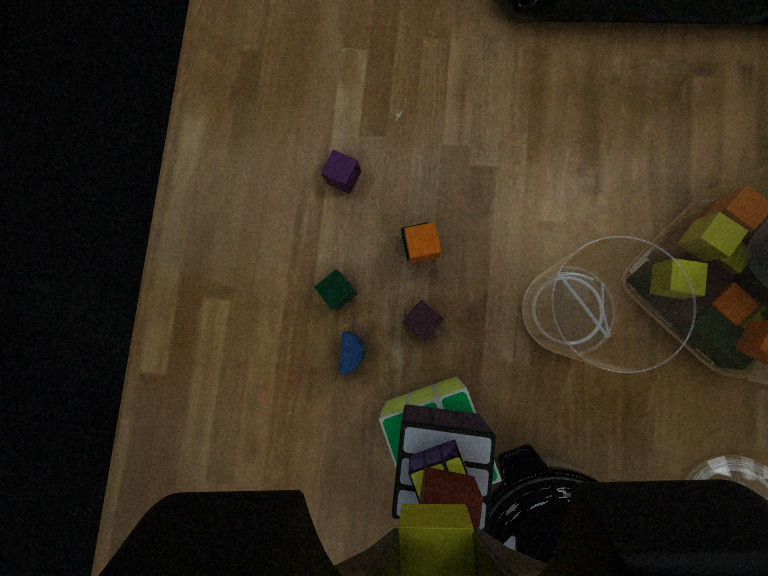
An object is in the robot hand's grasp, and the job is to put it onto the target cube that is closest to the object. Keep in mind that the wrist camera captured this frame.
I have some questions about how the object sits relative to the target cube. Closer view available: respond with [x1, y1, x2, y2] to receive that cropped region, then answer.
[340, 396, 520, 576]
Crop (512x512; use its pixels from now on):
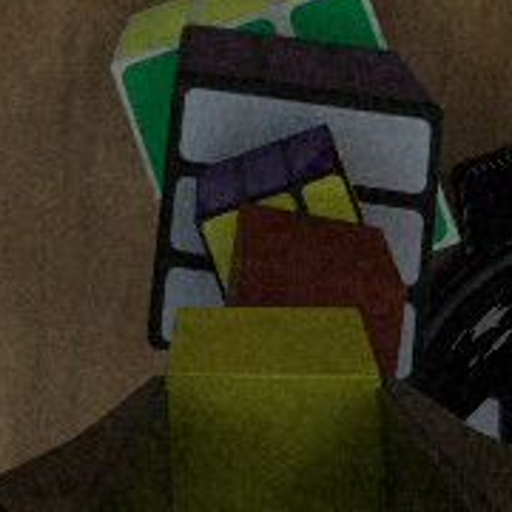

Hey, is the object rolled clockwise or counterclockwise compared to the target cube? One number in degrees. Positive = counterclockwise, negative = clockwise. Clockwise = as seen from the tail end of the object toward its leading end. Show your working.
Across its leading end, its midline runs from (179, 406) to (365, 408)
Matched to the target cube, that would run from (180, 387) to (364, 428)
So it's rolled about 11° counterclockwise
Final answer: 11

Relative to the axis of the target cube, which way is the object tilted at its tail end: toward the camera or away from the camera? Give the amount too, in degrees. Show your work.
If it were straight, the object would be seen about 27° from end-on
It's seen about 20° from end-on
Its tail end leans 27 - 20 = 7° toward the camera, so its leading end points away from the camera
Final answer: Toward, 7°

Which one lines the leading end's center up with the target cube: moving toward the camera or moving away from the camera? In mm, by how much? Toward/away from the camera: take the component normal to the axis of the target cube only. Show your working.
Leading end at (271, 407), target cube at (313, 358)
Gap along the axis ≈ 17.9 mm
Pushed straight on, it lands at (265, 345)
Its miss has a component of 17.8 px toward the camera
Scale that way ≈ 6.89 px/mm
Offset = 17.8 / 6.89 = 2.6 mm
Final answer: Away, 2.6 mm
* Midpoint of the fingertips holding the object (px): (263, 403)
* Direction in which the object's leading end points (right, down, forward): [0.10, 0.22, 0.97]
